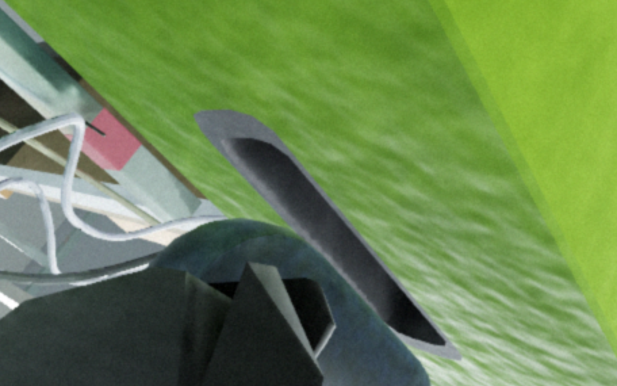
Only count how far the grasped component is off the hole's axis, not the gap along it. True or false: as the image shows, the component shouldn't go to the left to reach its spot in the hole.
False
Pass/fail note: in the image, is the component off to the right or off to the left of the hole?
Off to the right
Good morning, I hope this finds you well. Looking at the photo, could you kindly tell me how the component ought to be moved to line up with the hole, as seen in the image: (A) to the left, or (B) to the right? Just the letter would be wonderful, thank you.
A
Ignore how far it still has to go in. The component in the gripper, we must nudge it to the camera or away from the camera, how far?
Away from the camera, 12.6 mm.
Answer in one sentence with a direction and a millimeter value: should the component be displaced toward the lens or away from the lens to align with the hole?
It should be displaced 12.6 mm away from the lens.
